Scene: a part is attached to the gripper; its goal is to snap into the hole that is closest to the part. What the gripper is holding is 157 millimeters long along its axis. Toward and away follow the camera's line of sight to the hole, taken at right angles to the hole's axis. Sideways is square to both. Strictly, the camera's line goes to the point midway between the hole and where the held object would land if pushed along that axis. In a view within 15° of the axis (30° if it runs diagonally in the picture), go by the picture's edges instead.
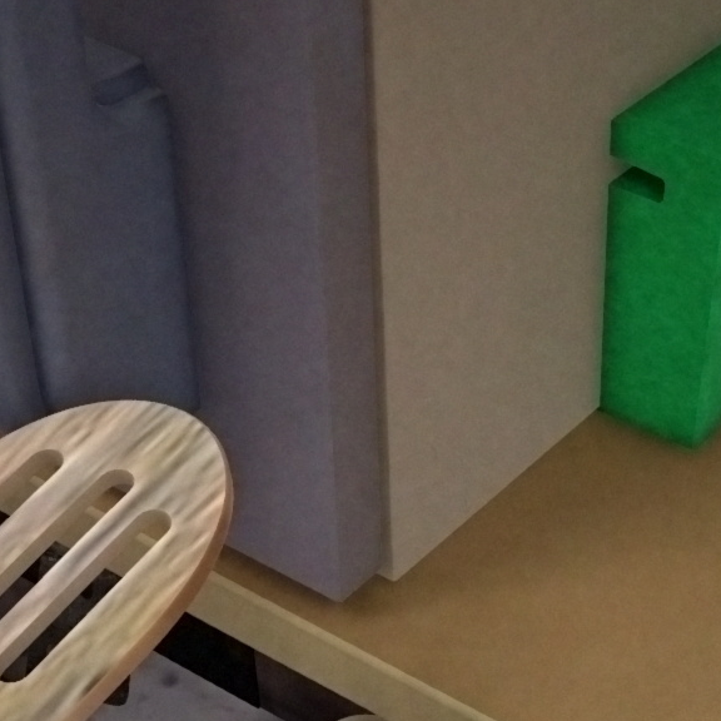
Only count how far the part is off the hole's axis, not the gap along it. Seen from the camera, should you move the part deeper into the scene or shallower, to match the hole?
Deeper
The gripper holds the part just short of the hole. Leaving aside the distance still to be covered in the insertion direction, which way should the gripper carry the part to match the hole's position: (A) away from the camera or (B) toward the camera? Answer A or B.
A
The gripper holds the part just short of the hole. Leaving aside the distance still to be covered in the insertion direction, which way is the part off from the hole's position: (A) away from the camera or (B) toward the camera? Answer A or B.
B
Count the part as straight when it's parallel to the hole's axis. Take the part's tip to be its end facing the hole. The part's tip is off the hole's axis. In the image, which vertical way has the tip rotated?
Up
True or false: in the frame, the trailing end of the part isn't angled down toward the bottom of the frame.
False
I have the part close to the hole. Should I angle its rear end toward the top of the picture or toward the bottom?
Top
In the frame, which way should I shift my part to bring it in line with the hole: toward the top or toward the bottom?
bottom
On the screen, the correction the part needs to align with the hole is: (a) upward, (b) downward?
(b) downward
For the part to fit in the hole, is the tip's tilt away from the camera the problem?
No
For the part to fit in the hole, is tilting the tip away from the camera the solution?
Yes
